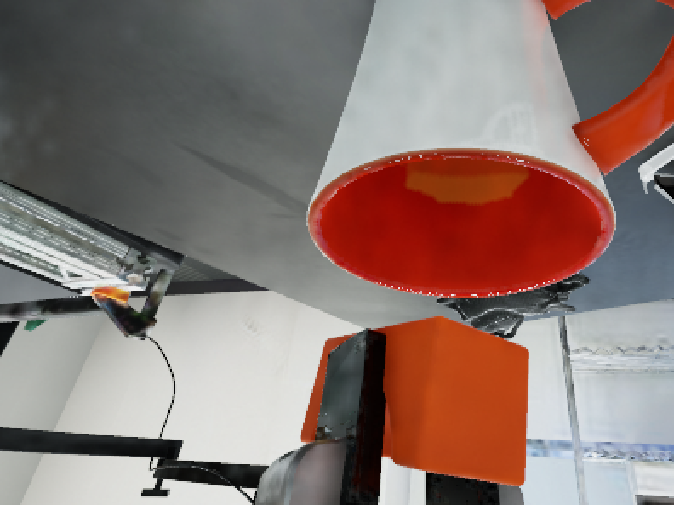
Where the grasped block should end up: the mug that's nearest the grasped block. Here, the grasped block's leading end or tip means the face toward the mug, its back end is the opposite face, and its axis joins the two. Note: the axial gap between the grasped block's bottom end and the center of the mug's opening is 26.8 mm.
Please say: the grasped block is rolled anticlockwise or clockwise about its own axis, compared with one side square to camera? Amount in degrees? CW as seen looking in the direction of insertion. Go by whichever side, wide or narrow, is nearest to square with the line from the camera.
Clockwise, 33°
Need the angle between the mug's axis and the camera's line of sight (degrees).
63°
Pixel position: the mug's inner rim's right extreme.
[597, 250]
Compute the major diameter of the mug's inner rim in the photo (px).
285 px
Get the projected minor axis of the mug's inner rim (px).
135 px
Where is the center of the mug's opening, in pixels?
[457, 245]
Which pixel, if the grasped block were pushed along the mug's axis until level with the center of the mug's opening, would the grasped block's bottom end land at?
[419, 257]
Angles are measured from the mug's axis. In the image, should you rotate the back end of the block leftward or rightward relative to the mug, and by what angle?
Rightward, 6°
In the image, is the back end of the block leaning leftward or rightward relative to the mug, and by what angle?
Leftward, 6°
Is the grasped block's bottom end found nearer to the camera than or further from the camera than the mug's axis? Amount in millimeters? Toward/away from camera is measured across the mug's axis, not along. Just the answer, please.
Further, 9 mm
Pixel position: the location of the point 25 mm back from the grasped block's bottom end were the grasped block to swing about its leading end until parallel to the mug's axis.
[409, 441]
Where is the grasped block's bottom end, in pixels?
[415, 342]
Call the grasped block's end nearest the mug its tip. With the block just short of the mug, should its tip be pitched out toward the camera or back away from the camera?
Back away from the camera
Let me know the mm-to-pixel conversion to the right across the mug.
3.3
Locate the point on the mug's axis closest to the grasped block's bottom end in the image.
[456, 334]
